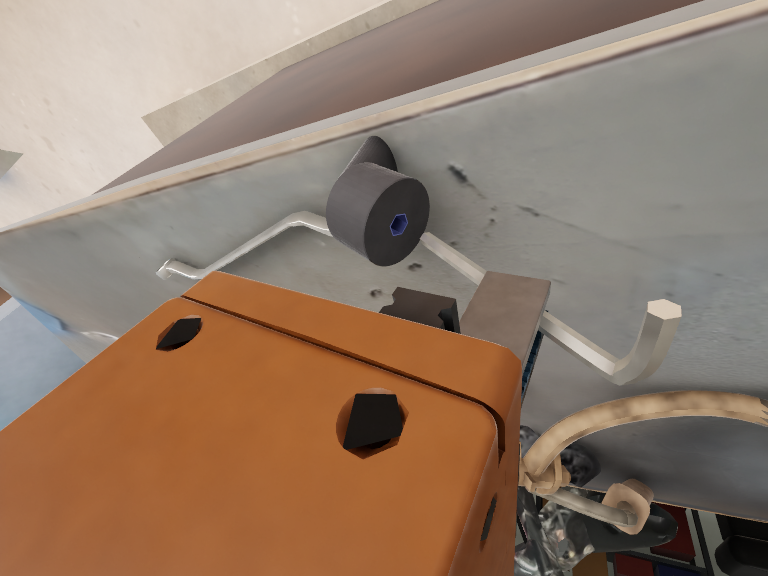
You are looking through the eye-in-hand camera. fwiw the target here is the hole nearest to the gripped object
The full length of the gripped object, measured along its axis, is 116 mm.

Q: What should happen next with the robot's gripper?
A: Tilt the gripped object's tail end 5 degrees up in the image and 14 degrees away from the camera, pivoting on its leading end. Move the gripped object 9 mm towards the camera. Then push it straight in.

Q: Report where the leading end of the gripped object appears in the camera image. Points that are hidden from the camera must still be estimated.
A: (425, 238)

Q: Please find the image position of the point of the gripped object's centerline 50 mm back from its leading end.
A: (490, 282)

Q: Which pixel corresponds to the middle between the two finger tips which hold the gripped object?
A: (516, 299)

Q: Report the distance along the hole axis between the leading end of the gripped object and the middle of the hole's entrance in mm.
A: 13 mm

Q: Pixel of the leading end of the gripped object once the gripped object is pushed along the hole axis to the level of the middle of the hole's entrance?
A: (407, 229)

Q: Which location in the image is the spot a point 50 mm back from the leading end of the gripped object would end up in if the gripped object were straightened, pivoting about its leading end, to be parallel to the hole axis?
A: (508, 279)
